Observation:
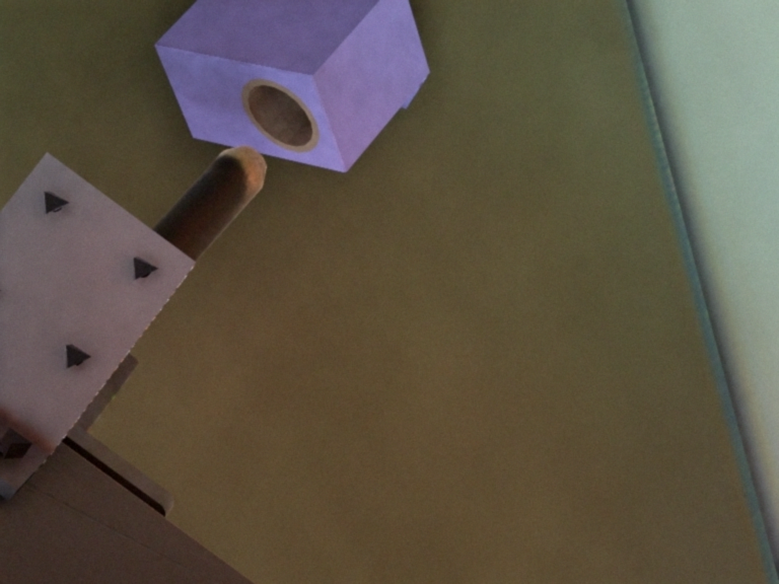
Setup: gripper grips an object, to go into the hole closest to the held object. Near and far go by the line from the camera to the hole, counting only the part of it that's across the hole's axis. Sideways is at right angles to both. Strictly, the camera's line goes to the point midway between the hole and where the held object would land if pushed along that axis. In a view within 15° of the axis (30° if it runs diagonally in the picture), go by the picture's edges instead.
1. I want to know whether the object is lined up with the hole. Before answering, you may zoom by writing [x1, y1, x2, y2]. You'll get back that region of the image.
[150, 50, 390, 290]
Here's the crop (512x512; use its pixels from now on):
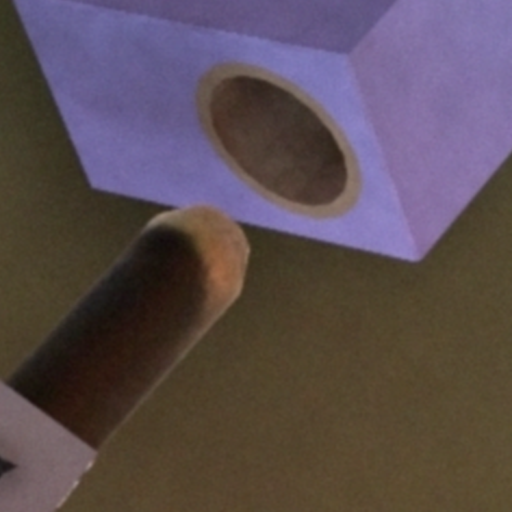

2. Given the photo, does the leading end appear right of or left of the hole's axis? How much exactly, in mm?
Right, 1.6 mm

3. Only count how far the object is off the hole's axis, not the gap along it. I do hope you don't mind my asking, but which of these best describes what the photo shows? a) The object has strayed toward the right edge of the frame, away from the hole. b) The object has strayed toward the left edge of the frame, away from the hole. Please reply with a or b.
a

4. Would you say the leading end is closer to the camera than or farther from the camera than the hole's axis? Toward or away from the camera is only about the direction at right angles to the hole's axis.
Closer

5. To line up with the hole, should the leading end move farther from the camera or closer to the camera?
Farther

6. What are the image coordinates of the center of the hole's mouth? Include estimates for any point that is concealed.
[278, 141]

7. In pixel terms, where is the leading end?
[218, 233]

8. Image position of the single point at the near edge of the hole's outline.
[309, 106]

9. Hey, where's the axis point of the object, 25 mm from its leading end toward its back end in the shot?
[73, 391]

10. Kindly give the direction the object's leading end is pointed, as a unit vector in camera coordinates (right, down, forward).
[0.53, -0.66, 0.53]

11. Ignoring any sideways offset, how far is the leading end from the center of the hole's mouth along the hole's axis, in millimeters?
16.7 mm

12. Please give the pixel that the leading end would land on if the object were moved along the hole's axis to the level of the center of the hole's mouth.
[308, 131]

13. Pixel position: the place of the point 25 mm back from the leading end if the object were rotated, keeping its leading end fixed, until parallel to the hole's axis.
[75, 394]
